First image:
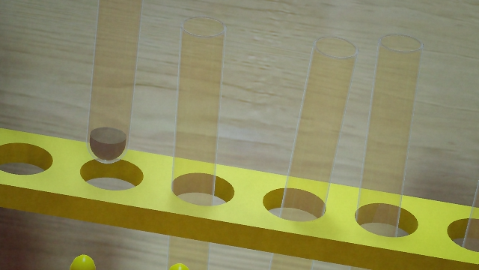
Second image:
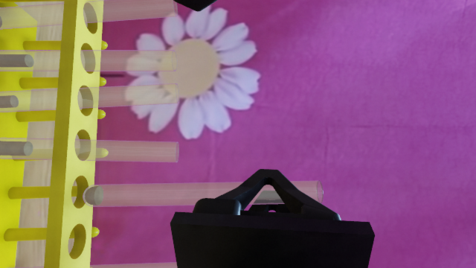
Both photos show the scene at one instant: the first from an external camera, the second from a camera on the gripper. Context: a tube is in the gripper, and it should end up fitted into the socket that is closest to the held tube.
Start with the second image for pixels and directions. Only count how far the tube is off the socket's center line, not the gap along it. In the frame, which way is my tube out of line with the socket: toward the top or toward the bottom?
bottom
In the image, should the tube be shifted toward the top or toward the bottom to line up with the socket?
Toward the top
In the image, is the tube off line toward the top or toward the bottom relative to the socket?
Toward the bottom
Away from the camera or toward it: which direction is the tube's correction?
Away from the camera.
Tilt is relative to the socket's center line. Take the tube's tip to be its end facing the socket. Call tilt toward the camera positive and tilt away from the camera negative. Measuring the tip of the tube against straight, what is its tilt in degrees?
-2.0°
